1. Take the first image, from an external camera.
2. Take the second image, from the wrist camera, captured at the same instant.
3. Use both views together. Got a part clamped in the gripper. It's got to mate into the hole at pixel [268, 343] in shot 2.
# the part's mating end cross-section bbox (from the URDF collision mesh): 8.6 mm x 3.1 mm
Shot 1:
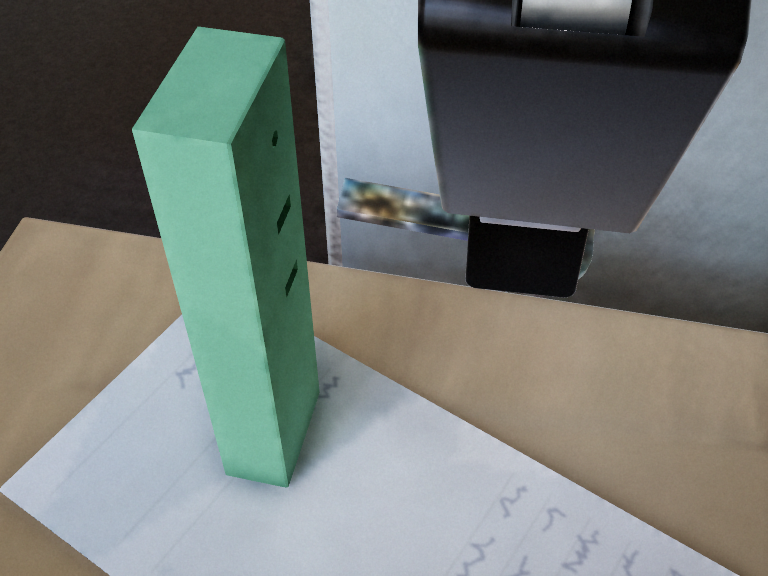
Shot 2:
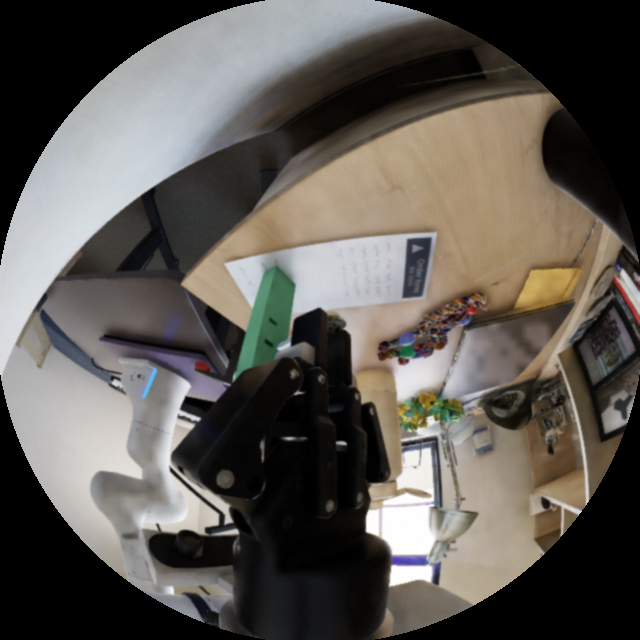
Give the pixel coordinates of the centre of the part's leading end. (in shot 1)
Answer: (340, 197)

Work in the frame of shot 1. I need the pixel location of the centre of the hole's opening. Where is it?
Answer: (284, 214)

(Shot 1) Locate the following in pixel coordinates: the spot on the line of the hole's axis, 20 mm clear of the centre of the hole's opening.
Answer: (372, 228)

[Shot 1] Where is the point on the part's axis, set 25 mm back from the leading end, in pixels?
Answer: (457, 218)

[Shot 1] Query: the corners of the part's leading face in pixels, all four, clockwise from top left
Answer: (344, 176), (344, 185), (336, 217), (336, 209)

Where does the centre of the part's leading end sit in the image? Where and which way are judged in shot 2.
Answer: (280, 348)

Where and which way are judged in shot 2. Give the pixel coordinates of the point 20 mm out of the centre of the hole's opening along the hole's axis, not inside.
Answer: (288, 336)

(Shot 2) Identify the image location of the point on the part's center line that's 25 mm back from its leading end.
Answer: (306, 335)

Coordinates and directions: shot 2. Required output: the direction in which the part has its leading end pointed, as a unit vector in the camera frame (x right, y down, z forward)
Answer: [-0.80, 0.42, 0.43]

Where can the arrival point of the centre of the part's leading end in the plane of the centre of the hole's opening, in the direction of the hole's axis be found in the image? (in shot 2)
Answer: (267, 352)

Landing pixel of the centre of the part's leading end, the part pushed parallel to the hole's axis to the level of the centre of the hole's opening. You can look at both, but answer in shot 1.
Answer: (279, 187)

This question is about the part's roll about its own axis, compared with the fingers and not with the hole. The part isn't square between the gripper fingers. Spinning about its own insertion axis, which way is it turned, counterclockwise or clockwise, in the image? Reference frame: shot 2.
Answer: counterclockwise

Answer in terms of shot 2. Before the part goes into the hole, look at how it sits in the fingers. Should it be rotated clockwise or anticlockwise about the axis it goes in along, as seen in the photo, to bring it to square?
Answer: It should be rotated clockwise.

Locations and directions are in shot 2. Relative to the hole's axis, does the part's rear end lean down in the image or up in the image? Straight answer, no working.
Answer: Up

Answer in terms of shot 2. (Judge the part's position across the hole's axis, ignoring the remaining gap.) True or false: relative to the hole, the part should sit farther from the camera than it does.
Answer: True

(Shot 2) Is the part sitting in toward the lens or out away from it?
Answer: in

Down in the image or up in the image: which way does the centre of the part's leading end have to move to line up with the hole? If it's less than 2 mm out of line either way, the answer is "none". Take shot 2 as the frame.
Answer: Up

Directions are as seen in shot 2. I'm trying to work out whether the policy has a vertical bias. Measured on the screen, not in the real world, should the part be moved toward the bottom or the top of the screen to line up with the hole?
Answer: Top

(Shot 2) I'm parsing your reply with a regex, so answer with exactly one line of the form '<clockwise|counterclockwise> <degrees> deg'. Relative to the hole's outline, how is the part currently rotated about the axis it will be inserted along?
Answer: counterclockwise 10 deg

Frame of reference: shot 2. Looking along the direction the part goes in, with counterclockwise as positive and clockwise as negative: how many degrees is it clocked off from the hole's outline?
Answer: 10°

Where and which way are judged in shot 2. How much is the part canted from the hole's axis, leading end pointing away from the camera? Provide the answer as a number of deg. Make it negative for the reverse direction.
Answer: -1

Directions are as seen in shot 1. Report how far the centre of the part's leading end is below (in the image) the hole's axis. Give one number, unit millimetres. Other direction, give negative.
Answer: -5.5

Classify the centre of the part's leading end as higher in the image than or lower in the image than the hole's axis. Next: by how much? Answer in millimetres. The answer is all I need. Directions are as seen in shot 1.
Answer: 5.5 mm higher
